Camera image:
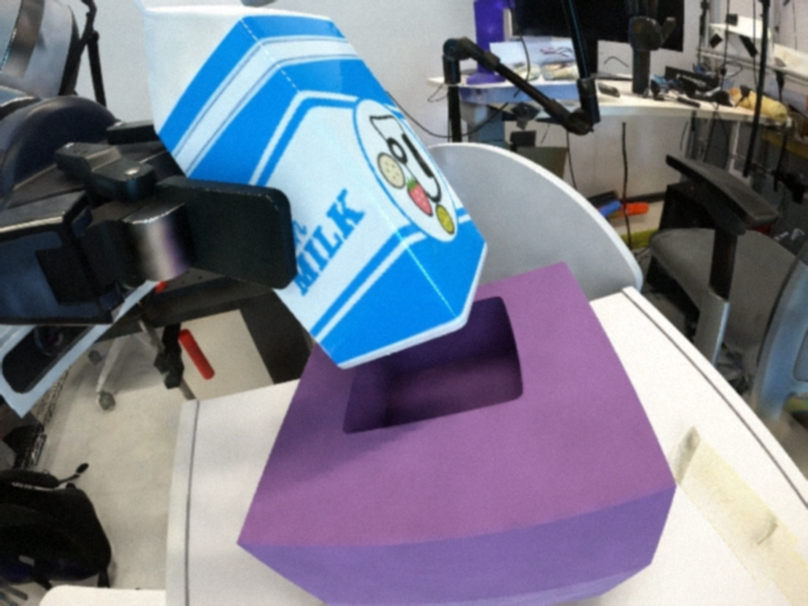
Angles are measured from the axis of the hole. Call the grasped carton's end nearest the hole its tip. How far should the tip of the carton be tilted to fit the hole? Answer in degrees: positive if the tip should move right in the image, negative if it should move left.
-12°

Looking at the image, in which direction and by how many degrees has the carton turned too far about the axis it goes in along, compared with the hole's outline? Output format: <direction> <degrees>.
clockwise 13

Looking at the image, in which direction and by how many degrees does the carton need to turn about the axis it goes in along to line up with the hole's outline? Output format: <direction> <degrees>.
counterclockwise 13

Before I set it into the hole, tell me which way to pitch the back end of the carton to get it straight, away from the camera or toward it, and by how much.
Toward the camera by 7°

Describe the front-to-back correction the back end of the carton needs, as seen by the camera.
Leaning toward the camera

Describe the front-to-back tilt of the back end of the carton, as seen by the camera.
Leaning away from the camera

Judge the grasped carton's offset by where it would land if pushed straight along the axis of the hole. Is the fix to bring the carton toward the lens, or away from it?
Toward the lens, 7.5 mm.

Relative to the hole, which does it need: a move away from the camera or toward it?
toward

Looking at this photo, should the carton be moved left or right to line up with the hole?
It should be moved left.

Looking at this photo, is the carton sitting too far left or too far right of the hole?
It's sitting too far right.

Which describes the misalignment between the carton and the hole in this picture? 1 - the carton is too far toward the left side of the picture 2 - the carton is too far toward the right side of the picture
2
